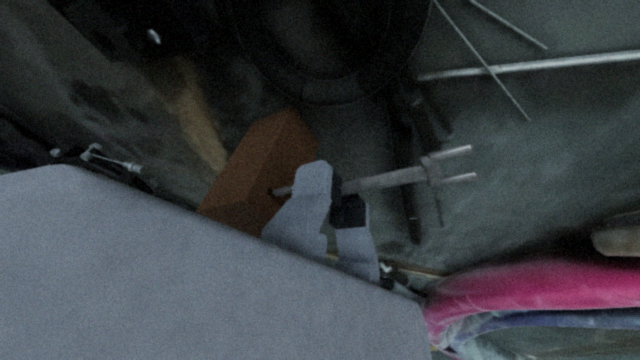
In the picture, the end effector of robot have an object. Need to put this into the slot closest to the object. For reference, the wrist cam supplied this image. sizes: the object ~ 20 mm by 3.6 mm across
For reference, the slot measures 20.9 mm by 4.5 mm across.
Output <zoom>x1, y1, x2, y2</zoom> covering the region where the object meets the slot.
<zoom>250, 110, 400, 260</zoom>
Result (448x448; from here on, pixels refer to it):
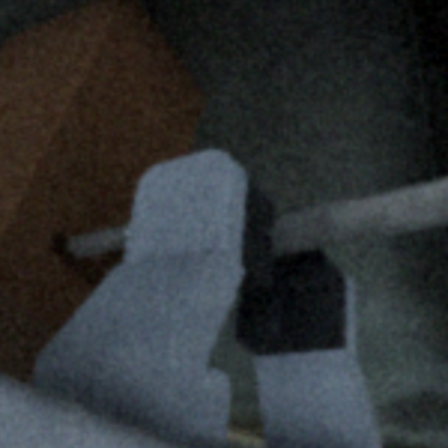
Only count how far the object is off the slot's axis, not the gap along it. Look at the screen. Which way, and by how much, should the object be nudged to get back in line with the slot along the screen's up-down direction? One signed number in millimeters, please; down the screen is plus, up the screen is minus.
-1.0 mm
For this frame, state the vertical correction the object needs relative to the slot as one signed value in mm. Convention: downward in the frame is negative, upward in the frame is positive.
+1.0 mm
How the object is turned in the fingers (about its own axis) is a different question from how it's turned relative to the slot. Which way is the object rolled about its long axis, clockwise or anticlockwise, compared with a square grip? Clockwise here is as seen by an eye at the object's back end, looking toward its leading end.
Clockwise
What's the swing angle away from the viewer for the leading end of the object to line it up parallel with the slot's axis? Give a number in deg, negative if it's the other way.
1
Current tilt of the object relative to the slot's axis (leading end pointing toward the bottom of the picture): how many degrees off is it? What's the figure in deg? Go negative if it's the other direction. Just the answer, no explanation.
0
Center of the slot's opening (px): (84, 268)
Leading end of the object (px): (93, 271)
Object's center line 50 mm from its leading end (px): (318, 226)
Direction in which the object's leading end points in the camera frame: [-0.84, 0.20, 0.50]
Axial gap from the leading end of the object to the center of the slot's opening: 0.7 mm
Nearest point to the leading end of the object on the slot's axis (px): (86, 267)
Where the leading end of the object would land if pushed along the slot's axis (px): (90, 272)
